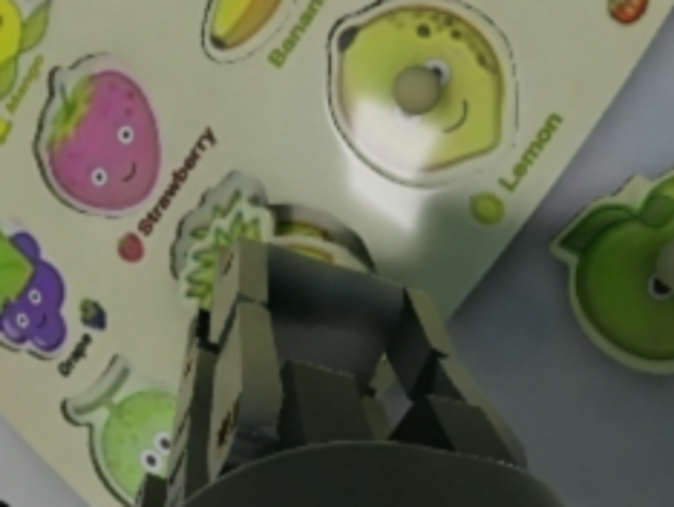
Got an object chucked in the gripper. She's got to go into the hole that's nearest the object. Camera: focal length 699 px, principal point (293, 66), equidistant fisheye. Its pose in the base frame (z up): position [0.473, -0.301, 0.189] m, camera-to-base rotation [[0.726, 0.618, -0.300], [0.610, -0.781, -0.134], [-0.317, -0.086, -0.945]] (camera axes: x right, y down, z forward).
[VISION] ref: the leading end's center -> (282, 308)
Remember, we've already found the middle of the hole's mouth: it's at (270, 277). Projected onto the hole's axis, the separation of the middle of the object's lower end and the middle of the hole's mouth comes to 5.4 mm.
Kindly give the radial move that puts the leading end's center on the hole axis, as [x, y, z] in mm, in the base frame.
[-8.8, 1.9, 0.0]
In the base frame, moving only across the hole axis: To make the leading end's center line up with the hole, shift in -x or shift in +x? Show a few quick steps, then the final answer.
Move right ≈ -5.5 mm, along [0.77, 0.64, 0.00]
Move down in the image ≈ -7.1 mm, along [0.64, -0.77, 0.00]
x: -5.5 × 0.77 + -7.1 × 0.64 = -8.8 mm
Answer: -x
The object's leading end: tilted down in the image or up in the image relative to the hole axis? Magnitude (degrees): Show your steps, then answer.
Leading end at (282, 308)
10 mm back along its center line: (266, 315)
If it were straight, that would be at (269, 317)
The difference has a component of 1.3 px up in the image
At about 3.64 px/mm, that's 1.3 / 3.64 = 0.4 mm
Its tail end leans asin(0.4 / 10) = 2° that way, so its leading end points down in the image
Answer: Down, 2°
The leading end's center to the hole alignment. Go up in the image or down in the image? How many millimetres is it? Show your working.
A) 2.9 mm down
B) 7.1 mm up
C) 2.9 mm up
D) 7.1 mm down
Leading end at (282, 308), hole at (270, 277)
Gap along the axis ≈ 5.4 mm
Pushed straight in, it lands at (289, 303)
Its miss has a component of 24.3 px down in the image
Scale that way ≈ 3.41 px/mm
Offset = 24.3 / 3.41 = 7.1 mm
Answer: B
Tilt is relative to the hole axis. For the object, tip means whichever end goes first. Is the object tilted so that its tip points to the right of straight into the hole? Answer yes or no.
yes
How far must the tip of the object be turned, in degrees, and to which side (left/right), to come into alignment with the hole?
5 degrees, left
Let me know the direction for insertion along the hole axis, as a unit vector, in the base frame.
[0.00, 0.00, -1.00]
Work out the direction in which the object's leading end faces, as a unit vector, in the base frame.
[0.09, 0.03, -1.00]
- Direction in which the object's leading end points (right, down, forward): [0.40, 0.12, 0.91]
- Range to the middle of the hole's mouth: 20.0 cm
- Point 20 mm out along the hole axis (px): (243, 293)
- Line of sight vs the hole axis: 24°
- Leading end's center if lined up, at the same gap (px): (263, 281)
